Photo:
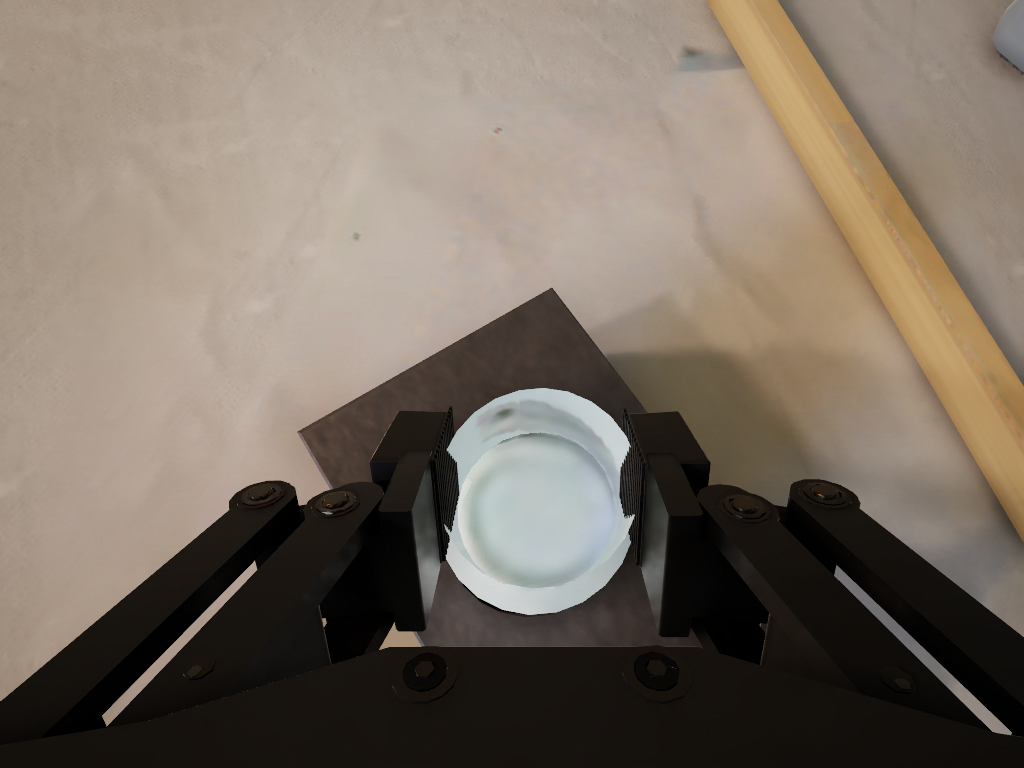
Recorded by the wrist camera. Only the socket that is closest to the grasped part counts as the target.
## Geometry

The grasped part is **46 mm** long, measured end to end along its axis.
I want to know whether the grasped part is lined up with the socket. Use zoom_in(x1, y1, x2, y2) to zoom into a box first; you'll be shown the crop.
zoom_in(360, 400, 690, 730)
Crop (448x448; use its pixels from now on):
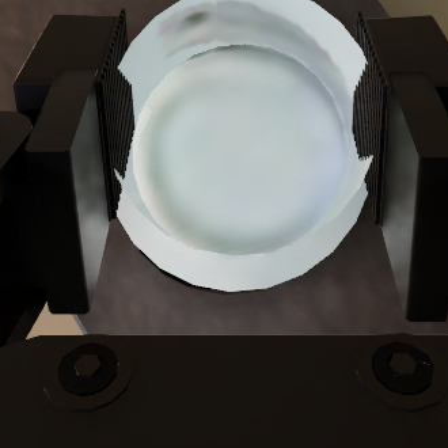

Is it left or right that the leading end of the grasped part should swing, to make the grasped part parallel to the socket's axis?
left

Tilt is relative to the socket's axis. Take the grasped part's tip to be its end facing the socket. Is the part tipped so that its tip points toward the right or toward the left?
Its tip points toward the right.

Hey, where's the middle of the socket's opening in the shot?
(233, 167)

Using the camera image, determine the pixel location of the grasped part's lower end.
(236, 165)

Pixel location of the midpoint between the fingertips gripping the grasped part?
(241, 61)

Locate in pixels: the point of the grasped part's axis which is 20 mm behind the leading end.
(237, 148)

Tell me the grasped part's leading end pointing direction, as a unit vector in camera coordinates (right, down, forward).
[0.04, 0.34, 0.94]

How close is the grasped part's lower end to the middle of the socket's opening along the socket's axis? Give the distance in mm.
Unclear when looking along the axis: about 0 to 10 mm. A side view would settle it.

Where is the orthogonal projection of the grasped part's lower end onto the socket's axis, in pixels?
(234, 165)

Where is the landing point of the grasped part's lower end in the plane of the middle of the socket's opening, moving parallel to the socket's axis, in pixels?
(234, 167)
